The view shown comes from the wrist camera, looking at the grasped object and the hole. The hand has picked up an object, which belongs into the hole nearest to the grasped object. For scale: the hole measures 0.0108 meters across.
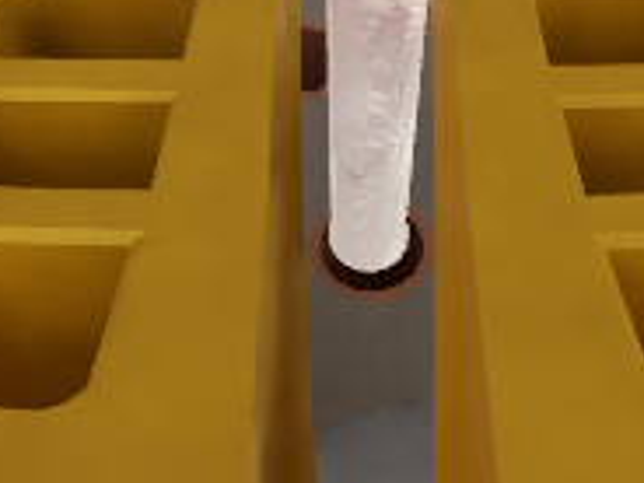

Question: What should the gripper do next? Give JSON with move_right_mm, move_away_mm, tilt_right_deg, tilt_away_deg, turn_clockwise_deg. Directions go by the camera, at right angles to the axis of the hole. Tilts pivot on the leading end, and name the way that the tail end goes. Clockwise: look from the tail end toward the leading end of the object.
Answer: {"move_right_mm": 0.3, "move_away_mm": 7.7, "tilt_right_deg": -1, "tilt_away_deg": 9, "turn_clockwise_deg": 0}
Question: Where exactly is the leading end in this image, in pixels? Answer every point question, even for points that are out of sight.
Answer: x=368, y=235
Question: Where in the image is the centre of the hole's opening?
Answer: x=371, y=246
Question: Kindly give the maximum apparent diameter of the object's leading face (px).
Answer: 80 px
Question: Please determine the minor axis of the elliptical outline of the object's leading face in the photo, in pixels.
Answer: 71 px
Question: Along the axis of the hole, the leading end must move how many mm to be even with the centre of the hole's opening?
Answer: 14.6 mm
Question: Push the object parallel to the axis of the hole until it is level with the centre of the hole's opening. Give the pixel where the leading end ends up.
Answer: x=370, y=310
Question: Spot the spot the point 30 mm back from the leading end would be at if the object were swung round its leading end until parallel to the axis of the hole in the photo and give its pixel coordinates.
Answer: x=364, y=25
